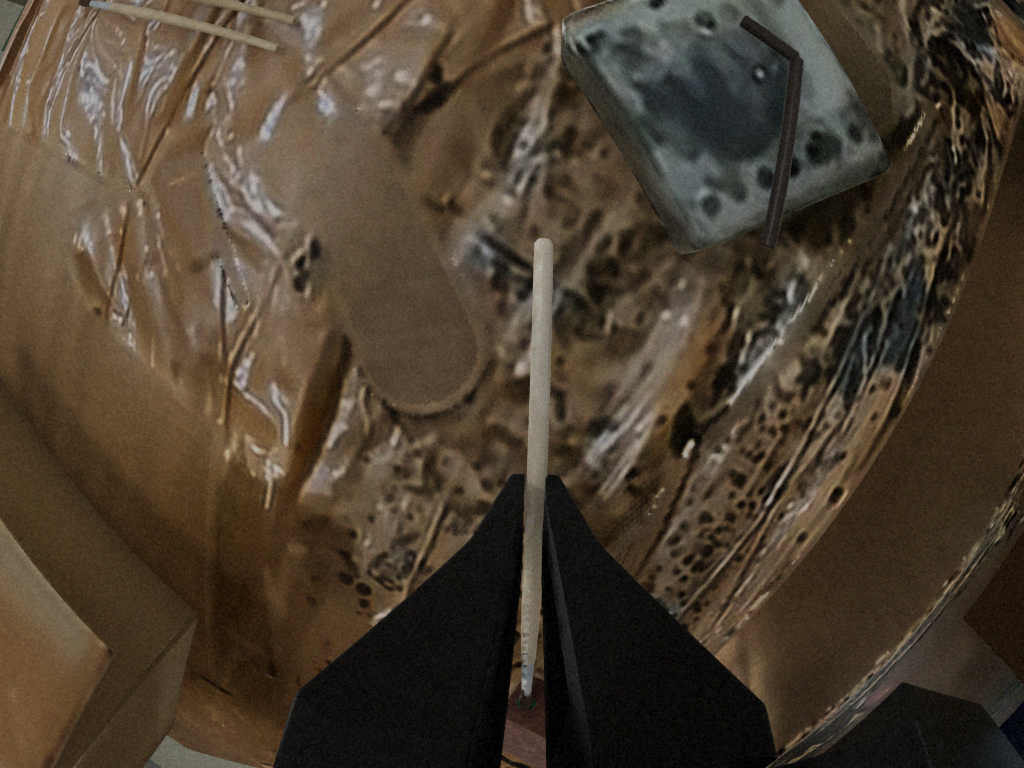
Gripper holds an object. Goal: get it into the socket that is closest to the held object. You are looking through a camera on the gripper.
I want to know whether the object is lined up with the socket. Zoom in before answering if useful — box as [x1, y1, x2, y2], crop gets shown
[500, 640, 600, 740]
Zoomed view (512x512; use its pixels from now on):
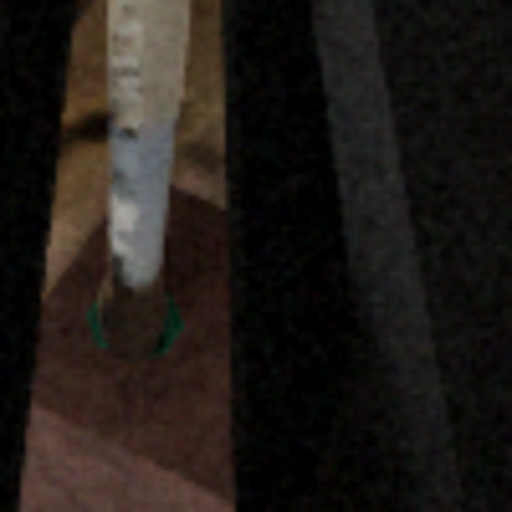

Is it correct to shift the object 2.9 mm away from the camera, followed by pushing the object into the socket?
Yes. It's already straight, so go ahead.
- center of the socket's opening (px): [135, 320]
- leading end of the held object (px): [130, 342]
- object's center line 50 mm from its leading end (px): [146, 68]
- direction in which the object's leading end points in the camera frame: [0.00, 0.88, 0.47]
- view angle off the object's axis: 23 degrees
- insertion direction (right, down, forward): [-0.02, 0.90, 0.44]
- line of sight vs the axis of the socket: 25 degrees
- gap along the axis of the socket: 1.5 mm
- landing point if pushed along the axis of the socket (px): [129, 349]
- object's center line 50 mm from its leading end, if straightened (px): [159, 49]
